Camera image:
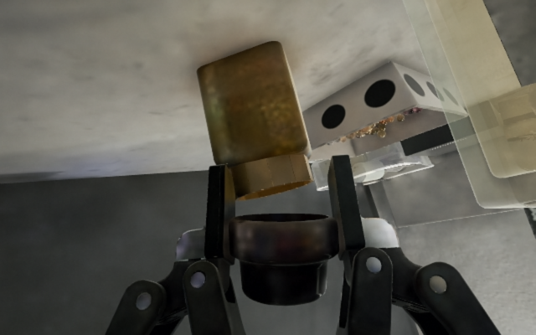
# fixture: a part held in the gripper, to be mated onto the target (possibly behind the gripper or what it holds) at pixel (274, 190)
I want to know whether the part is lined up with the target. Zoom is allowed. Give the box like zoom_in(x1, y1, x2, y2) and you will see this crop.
zoom_in(150, 125, 360, 335)
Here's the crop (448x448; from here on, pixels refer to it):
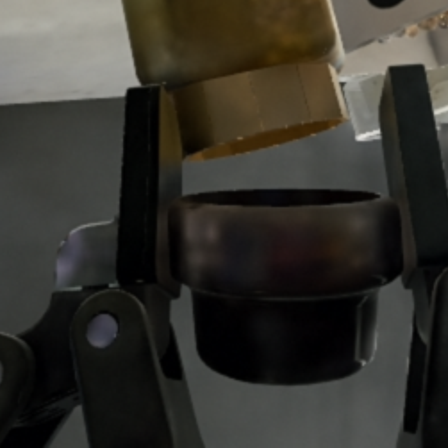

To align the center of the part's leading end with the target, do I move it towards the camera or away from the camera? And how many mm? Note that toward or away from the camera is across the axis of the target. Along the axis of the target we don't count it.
Hard to tell from this view: somewhere between 7.0 mm away and 24.0 mm away. A closer look or another angle would help.

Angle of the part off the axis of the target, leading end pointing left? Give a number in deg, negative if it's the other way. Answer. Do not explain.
-13

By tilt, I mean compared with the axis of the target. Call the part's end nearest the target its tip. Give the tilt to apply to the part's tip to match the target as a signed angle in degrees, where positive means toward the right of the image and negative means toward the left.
-13°

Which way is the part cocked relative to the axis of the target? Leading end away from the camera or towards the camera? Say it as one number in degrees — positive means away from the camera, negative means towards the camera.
-5

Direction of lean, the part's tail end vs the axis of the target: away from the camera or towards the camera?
away
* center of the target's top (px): (265, 140)
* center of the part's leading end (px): (281, 195)
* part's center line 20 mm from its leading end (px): (283, 298)
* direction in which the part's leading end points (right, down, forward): [-0.01, -1.00, 0.08]
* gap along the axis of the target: 12.8 mm
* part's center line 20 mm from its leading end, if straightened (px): (307, 297)
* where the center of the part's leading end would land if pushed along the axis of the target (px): (266, 133)
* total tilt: 14°
